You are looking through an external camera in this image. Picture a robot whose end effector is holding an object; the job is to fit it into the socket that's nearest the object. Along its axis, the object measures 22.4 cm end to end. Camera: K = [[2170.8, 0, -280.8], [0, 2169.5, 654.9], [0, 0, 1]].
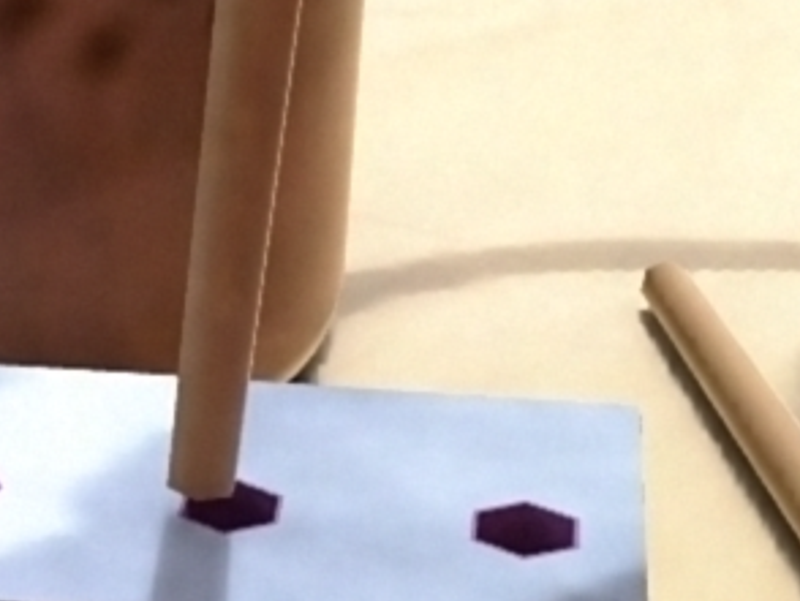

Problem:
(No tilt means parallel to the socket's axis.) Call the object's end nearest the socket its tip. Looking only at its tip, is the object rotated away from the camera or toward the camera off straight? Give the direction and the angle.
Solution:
Toward the camera, 2°
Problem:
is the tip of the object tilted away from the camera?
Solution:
no
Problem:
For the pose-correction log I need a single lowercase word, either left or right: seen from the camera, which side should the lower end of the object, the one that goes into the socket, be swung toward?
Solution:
right
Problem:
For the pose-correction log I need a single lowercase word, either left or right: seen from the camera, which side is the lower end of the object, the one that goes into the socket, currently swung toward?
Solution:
left
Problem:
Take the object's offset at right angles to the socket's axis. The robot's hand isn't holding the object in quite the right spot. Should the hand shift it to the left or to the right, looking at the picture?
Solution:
It should shift it to the right.
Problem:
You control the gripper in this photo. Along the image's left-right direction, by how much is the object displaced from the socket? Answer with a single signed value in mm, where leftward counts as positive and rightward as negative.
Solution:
+2 mm
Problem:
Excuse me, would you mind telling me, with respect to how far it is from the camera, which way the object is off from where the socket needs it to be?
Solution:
Too near the camera
